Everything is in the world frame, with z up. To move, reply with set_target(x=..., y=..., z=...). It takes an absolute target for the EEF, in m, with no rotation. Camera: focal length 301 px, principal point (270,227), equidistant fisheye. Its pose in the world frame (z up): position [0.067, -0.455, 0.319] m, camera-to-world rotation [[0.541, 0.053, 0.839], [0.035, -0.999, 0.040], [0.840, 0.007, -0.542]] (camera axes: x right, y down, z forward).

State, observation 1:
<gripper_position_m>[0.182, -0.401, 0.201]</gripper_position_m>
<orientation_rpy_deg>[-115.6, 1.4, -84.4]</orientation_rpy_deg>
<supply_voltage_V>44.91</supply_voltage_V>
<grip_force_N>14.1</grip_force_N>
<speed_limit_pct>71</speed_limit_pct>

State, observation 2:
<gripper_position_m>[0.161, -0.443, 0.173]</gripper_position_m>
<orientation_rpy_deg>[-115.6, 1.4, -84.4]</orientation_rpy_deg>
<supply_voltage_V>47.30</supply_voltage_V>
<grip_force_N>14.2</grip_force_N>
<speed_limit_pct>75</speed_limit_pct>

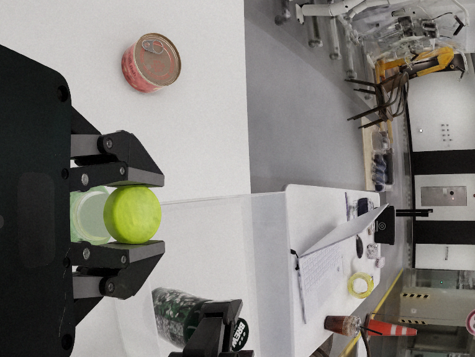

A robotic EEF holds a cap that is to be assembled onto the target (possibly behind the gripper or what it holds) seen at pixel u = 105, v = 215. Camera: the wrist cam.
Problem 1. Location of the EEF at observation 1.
[0.182, -0.401, 0.201]
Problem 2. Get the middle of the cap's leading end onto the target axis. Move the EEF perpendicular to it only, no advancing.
set_target(x=0.159, y=-0.443, z=0.173)
